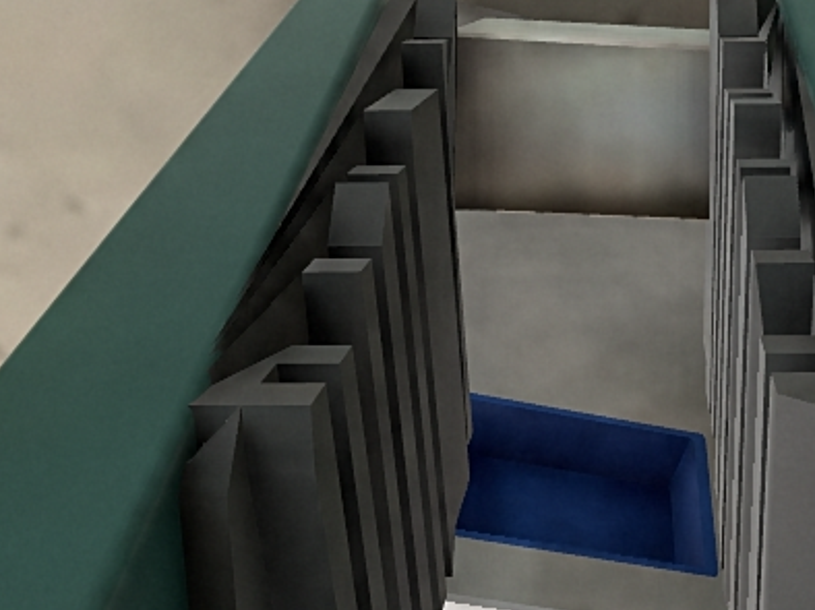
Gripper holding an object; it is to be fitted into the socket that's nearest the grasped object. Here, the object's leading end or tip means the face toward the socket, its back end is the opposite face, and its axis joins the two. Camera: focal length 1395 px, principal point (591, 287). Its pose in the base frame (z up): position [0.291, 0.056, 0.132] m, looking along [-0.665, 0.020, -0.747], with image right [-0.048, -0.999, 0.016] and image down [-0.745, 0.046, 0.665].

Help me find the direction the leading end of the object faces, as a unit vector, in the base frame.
[-0.89, 0.06, 0.44]
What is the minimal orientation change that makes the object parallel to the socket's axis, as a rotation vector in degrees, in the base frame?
[-8, -25, -13]
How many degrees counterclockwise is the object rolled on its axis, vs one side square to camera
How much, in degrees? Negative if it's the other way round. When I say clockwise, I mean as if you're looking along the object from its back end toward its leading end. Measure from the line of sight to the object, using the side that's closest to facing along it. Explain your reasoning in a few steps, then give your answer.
Across its leading end, its midline runs from (451, 192) to (744, 204)
Square to the camera, that would run from (447, 196) to (744, 200)
So it's rolled about 8° clockwise
=> -8
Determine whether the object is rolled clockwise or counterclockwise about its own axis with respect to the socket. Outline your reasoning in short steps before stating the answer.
Across its leading end, its midline runs from (451, 192) to (744, 204)
Matched to the socket, that would run from (446, 198) to (742, 197)
So it's rolled about 13° clockwise
=> clockwise
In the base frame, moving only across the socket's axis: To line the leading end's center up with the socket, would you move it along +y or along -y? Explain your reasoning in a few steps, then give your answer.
Move right ≈ 5.0 mm, along [-0.30, -0.92, 0.25]
Move farther from the camera ≈ 1.1 mm, along [-0.08, -0.24, -0.97]
y: 5.0 × -0.92 + 1.1 × -0.24 = -4.9 mm
=> -y
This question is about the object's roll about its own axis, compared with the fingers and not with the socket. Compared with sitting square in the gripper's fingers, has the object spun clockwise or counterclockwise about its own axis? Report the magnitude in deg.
clockwise, 8°
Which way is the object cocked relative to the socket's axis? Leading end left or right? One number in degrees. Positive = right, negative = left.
19
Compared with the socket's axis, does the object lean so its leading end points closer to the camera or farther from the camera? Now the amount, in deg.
closer, 23°
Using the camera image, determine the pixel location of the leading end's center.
(595, 198)
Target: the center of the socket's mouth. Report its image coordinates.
(571, 478)
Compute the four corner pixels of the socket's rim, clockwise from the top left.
(444, 394), (693, 438), (705, 568), (431, 525)
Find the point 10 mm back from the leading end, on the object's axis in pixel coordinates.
(597, 33)
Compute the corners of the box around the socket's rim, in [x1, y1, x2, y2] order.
[431, 394, 705, 568]
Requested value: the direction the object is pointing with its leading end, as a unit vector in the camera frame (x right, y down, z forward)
[-0.01, 0.96, 0.27]
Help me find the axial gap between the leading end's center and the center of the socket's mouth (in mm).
25.6 mm
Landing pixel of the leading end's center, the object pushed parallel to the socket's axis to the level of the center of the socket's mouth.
(503, 466)
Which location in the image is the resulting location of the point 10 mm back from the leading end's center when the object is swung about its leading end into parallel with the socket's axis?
(642, 63)
